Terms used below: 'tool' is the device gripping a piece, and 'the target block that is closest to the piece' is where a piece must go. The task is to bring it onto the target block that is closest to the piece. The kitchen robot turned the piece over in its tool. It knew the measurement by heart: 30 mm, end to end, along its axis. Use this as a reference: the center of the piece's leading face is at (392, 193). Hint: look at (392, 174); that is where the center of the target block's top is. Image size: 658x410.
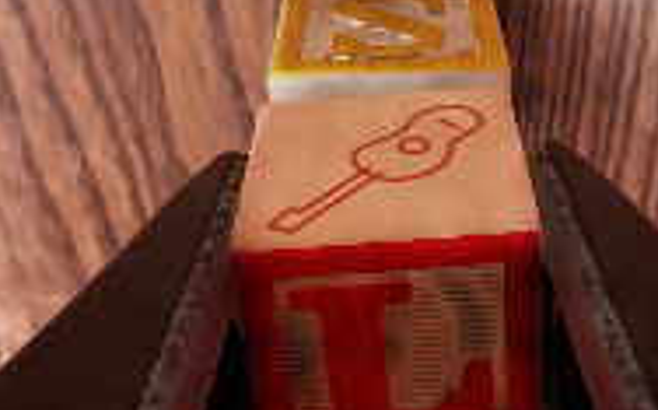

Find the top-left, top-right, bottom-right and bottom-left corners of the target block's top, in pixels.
(264, 74), (513, 67), (506, 262), (284, 271)

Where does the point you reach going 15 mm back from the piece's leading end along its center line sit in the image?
(394, 268)

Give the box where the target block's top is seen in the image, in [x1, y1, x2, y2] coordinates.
[264, 67, 513, 271]

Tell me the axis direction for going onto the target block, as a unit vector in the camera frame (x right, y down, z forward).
[-0.06, -0.49, 0.87]

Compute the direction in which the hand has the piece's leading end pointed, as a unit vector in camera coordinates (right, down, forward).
[-0.06, -0.47, 0.88]

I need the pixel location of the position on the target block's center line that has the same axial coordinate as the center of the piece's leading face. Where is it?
(393, 183)

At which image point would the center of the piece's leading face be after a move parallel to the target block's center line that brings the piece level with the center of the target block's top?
(391, 185)

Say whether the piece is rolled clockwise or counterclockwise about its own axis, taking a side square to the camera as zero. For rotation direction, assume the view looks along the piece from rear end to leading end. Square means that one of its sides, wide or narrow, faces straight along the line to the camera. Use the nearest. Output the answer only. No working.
Counterclockwise

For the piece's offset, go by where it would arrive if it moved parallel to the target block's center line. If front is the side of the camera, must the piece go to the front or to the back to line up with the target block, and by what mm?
To the front, 2 mm.

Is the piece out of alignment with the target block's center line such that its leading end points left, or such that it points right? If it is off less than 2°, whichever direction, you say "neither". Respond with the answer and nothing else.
neither

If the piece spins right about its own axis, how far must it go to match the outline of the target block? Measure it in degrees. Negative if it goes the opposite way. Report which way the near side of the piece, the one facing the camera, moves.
+3
